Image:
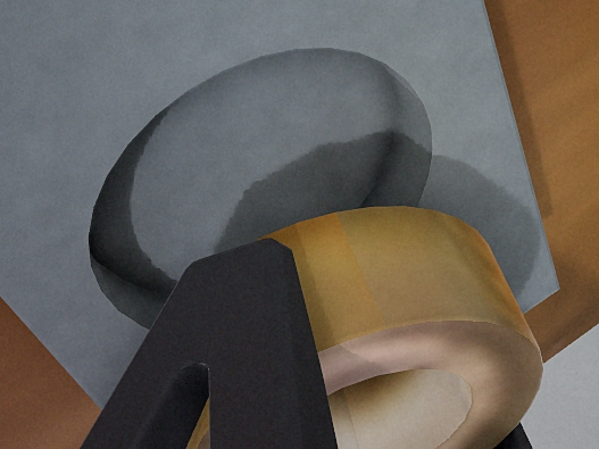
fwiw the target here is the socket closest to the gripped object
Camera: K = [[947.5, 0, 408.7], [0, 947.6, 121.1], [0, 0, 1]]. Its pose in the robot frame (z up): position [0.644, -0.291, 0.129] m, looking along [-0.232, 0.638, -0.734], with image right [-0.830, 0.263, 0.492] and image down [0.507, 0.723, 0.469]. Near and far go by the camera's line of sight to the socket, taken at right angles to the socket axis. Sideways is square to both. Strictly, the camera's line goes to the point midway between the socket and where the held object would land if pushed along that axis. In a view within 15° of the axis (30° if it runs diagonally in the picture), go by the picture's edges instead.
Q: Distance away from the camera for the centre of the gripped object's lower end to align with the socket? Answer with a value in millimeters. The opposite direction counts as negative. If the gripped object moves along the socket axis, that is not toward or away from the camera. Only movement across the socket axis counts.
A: -13
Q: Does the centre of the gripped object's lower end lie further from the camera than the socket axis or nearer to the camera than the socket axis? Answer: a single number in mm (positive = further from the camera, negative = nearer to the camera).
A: 13
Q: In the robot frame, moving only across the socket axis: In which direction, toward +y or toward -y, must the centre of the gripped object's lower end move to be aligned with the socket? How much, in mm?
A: -y, 14 mm
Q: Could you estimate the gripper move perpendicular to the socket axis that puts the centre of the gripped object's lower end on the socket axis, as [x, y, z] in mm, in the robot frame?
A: [-1.4, -13.6, 0.0]
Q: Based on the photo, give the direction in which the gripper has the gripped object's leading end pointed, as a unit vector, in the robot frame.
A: [-0.25, -0.11, -0.96]
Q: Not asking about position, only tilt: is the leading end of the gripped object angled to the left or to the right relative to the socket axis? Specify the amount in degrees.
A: Right, 14.8°
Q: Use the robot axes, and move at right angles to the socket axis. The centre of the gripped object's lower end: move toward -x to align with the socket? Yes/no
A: Yes
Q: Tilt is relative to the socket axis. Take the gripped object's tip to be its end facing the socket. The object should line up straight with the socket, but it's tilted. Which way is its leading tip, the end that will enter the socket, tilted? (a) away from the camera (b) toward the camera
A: b
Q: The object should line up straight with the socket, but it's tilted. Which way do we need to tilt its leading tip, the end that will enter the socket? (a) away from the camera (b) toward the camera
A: a
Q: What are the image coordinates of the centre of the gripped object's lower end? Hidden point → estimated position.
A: (332, 315)
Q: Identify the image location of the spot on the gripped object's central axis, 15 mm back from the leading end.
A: (360, 411)
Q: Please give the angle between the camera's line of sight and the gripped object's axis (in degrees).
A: 55.1°
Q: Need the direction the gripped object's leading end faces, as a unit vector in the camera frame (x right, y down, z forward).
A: [-0.30, -0.65, 0.70]
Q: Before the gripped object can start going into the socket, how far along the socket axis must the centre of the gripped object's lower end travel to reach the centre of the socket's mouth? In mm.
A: 11 mm
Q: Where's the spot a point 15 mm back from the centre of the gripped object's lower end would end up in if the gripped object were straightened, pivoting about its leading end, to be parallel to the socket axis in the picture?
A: (384, 390)
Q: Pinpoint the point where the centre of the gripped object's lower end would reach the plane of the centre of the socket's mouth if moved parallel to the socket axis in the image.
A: (300, 270)
